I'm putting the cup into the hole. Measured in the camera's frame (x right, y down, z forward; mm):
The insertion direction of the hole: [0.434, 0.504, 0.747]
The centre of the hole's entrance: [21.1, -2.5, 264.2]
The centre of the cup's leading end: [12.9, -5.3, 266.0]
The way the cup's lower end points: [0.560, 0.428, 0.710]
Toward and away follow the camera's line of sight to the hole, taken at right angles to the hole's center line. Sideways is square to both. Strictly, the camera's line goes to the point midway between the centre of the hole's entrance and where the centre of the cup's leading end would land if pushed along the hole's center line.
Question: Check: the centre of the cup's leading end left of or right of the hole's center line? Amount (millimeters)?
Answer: left, 5.0 mm

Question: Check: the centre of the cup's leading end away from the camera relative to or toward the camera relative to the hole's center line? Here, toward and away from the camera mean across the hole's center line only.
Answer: away

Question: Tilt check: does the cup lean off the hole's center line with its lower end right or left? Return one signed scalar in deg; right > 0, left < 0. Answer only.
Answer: 8.6
